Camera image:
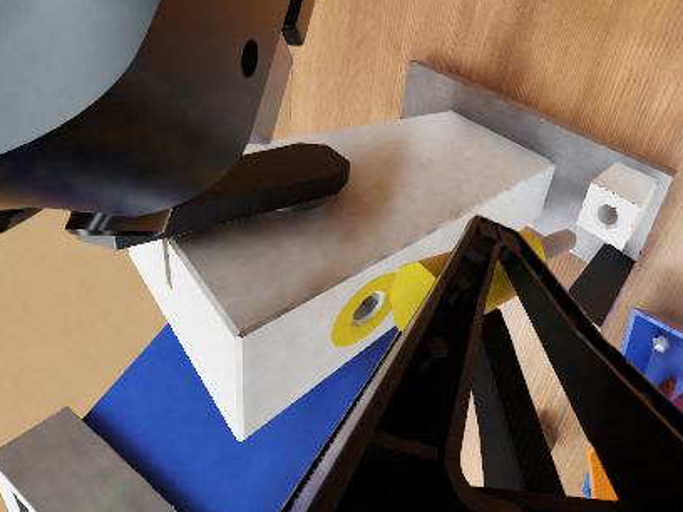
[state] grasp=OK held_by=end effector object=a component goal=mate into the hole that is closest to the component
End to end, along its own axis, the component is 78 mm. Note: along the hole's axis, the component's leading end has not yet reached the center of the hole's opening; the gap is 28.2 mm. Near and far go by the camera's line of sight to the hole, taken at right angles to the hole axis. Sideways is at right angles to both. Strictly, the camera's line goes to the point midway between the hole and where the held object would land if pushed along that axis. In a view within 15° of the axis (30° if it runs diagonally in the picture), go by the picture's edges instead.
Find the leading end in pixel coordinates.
(572, 237)
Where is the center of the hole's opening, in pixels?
(606, 216)
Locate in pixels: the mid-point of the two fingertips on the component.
(474, 255)
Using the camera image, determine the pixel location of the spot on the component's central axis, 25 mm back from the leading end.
(541, 250)
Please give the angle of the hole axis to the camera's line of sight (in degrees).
29.8°
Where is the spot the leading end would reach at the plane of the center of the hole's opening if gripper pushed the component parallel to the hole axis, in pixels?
(597, 211)
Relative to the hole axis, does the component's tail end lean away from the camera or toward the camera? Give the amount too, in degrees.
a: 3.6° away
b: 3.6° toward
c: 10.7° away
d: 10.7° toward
d
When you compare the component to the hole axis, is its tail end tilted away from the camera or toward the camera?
toward
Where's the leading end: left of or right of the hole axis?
left
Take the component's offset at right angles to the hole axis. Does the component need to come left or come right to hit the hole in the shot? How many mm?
Right, 4.2 mm
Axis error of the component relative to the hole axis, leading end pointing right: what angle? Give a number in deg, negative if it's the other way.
9.5
